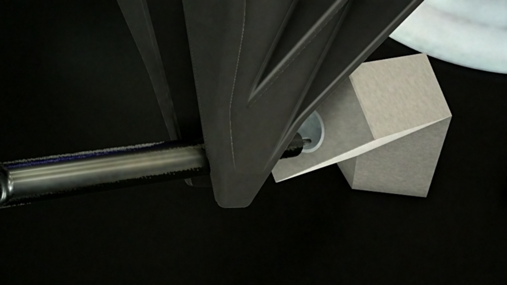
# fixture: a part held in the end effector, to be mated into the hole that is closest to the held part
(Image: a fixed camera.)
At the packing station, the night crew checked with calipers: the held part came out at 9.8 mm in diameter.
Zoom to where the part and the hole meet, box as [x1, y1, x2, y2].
[250, 100, 380, 230]
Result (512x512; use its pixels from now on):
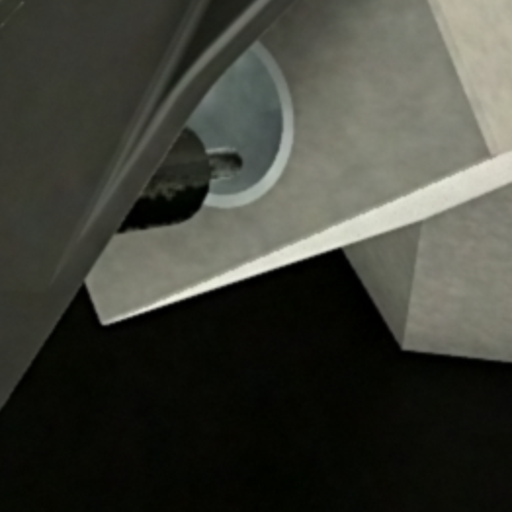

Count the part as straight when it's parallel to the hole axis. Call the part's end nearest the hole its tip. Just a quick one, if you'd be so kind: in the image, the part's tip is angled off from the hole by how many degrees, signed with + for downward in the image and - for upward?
+4°

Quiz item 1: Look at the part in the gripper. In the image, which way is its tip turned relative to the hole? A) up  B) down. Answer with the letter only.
B

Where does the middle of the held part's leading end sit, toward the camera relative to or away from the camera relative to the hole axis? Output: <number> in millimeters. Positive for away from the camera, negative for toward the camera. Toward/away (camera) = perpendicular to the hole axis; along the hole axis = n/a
-1.0

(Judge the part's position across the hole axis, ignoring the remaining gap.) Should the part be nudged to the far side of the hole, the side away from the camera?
Yes

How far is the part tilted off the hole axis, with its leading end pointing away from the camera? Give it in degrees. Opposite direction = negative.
3

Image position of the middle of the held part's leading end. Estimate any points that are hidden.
[236, 161]

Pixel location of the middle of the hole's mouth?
[215, 114]

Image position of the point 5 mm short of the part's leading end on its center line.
[198, 166]

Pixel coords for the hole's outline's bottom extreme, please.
[236, 193]

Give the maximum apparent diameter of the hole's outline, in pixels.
164

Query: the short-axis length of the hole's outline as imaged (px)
130

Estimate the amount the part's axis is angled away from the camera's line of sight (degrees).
34

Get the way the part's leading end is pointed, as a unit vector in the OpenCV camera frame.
[0.62, -0.08, 0.78]

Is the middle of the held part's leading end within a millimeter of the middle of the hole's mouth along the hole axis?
Yes

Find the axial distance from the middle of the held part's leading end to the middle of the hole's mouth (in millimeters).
0.3

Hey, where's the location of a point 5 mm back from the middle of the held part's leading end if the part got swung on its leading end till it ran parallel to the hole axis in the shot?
[197, 172]

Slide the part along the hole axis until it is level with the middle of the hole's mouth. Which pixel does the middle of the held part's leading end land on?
[238, 160]
